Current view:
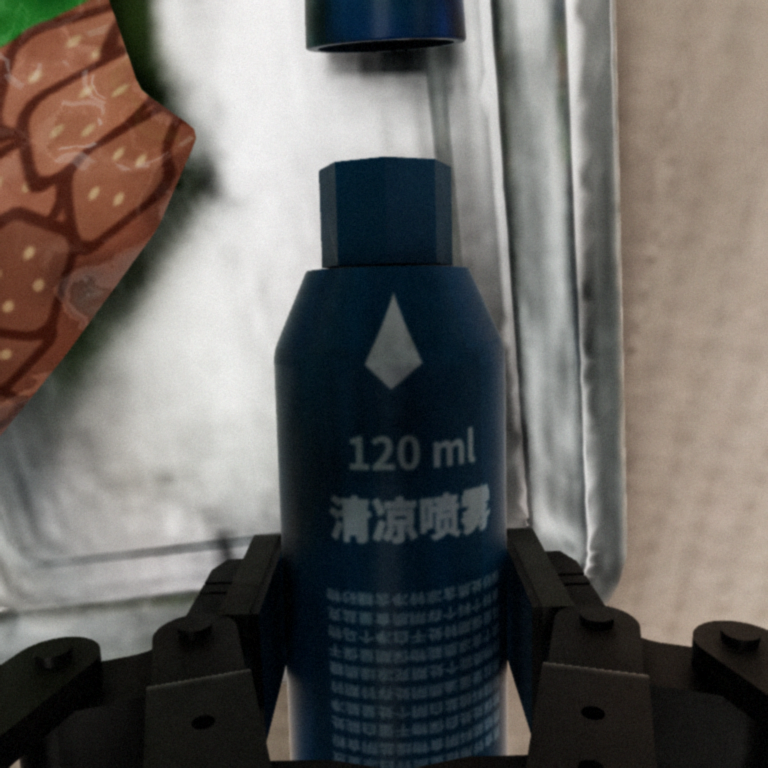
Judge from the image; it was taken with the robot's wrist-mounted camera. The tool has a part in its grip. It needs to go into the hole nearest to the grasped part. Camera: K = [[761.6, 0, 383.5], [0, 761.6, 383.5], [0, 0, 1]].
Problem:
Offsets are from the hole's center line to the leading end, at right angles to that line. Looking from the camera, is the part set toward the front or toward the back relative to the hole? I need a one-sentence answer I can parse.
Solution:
It is set toward the front.
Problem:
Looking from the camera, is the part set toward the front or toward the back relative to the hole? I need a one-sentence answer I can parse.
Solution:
It is set toward the front.
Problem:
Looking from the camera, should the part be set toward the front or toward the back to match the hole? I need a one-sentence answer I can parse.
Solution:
It should be set toward the back.
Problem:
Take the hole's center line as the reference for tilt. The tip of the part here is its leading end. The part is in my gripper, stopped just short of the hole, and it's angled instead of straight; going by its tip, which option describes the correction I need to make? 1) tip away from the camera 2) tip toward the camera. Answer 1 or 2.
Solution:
2
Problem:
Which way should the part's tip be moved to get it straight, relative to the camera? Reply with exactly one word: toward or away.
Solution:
toward
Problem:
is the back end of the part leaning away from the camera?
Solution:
no
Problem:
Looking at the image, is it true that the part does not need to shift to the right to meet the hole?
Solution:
No
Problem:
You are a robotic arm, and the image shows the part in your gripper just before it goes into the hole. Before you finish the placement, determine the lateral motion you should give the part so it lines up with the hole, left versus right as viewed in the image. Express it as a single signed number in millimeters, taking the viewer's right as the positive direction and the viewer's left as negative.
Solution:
+1.2 mm
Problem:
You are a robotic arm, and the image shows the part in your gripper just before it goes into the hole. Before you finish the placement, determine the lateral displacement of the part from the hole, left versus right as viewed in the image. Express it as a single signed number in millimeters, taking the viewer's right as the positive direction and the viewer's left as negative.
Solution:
-1.2 mm
